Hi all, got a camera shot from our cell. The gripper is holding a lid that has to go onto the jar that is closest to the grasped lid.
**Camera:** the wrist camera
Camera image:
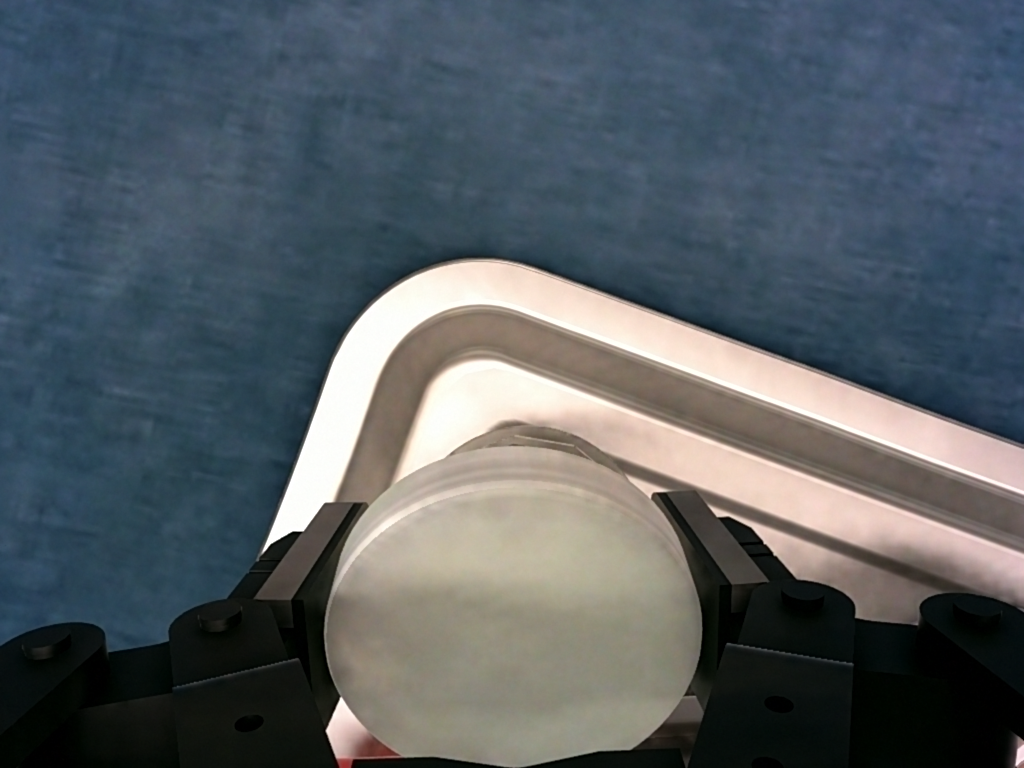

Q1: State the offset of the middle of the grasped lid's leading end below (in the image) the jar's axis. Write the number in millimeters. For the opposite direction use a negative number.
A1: 0.0
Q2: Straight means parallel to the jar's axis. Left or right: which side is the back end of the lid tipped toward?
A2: Right
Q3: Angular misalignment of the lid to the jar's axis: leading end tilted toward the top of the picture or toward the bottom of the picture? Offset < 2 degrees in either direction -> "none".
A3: up
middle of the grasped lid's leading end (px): (512, 599)
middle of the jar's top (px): (524, 558)
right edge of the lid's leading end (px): (688, 593)
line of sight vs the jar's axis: 10 degrees
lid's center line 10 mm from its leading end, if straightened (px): (508, 615)
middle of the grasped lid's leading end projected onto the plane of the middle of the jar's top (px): (524, 558)
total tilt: 27 degrees
